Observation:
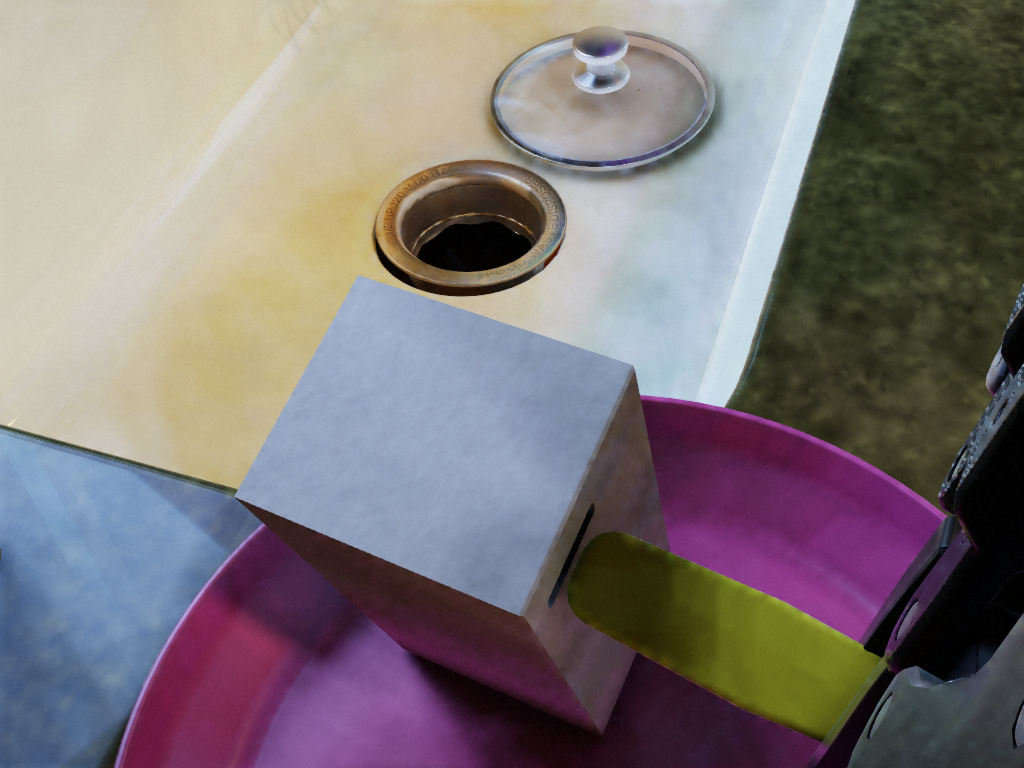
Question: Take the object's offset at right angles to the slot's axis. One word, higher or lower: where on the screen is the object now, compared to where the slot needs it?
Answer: lower
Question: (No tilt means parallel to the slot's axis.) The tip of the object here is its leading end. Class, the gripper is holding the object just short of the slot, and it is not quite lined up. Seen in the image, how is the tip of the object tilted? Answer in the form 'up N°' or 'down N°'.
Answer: up 5°
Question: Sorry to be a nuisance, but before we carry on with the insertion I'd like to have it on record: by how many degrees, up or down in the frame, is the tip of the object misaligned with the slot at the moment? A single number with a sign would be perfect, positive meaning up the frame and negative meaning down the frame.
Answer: +5°
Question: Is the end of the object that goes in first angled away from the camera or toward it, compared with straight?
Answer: toward
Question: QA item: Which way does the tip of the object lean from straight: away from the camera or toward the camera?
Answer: The tip leans 5° toward the camera.
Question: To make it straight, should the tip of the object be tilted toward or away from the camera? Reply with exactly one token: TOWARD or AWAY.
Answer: AWAY
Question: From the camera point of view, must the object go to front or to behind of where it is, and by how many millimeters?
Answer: To front, 1.5 mm
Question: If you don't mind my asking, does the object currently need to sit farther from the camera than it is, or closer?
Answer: closer
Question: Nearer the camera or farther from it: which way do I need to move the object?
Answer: Nearer the camera.
